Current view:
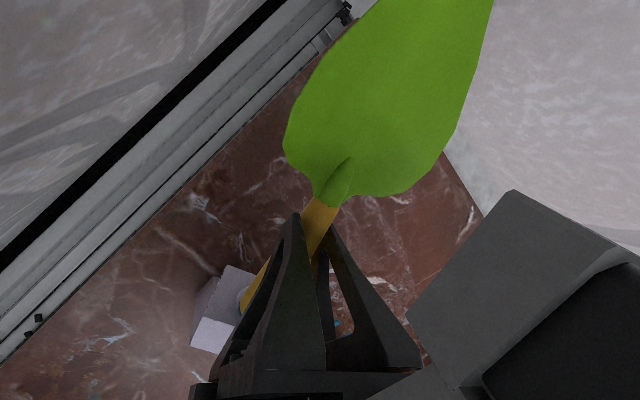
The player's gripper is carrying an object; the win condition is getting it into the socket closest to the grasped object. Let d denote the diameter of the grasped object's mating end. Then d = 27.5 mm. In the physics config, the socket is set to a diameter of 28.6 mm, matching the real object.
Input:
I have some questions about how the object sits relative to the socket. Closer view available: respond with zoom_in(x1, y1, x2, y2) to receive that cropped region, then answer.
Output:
zoom_in(170, 180, 390, 400)
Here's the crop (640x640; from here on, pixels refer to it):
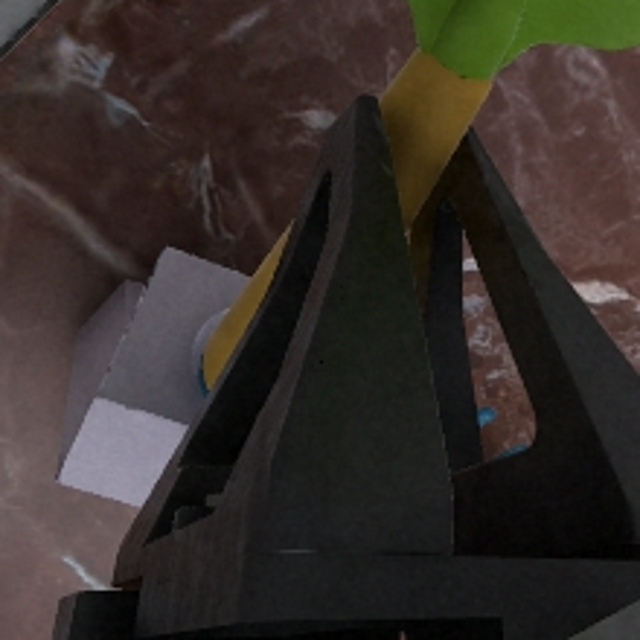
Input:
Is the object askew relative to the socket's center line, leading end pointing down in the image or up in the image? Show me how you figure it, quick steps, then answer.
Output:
Leading end at (252, 378)
50 mm back along its center line: (336, 249)
If it were straight, that would be at (330, 268)
The difference has a component of 20.6 px up in the image
At about 4.12 px/mm, that's 20.6 / 4.12 = 5.0 mm
Its tail end leans asin(5.0 / 50) = 6° that way, so its leading end points down in the image
Answer: down
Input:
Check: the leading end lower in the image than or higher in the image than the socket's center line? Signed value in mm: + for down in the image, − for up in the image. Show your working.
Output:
Leading end at (252, 378), socket at (249, 358)
Gap along the axis ≈ 7.2 mm
Pushed straight in, it lands at (242, 392)
Its miss has a component of 34.3 px down in the image
Scale that way ≈ 3.9 px/mm
Offset = 34.3 / 3.9 = 8.8 mm
Answer: 8.8
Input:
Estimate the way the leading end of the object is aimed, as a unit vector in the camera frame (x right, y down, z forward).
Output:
[-0.46, 0.74, 0.49]
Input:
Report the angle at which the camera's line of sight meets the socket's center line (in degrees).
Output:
31
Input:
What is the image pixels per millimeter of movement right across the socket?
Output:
3.9
